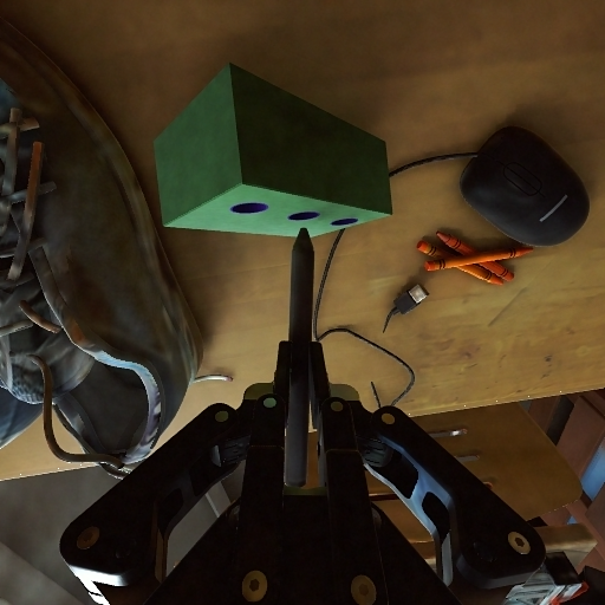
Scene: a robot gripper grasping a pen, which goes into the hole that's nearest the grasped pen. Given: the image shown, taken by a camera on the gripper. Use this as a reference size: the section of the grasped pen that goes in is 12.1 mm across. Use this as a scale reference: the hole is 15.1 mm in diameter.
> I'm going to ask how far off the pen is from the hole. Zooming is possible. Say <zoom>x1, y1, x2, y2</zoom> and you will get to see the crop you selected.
<zoom>230, 200, 350, 320</zoom>
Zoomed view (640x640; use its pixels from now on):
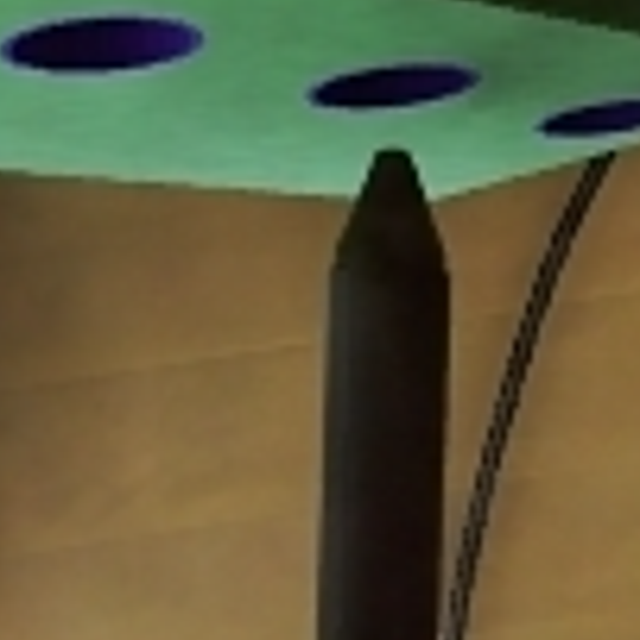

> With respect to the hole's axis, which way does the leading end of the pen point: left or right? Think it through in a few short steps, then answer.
Leading end at (393, 147)
30 mm back along its center line: (383, 454)
If it were straight, that would be at (426, 452)
The difference has a component of 42.3 px left
At about 10.32 px/mm, that's 42.3 / 10.32 = 4.1 mm
Its back end leans asin(4.1 / 30) = 8° that way, so its leading end points right
Answer: right
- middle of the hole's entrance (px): (393, 87)
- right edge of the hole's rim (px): (471, 79)
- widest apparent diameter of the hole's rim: 157 px
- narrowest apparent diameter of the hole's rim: 38 px
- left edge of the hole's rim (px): (314, 96)
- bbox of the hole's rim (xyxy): [315, 66, 471, 107]
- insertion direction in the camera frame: [-0.10, -0.99, -0.02]
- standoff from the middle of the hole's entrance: 5.6 mm
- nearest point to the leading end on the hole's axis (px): (399, 145)
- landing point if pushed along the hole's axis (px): (387, 89)
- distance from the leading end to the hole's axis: 0.7 mm
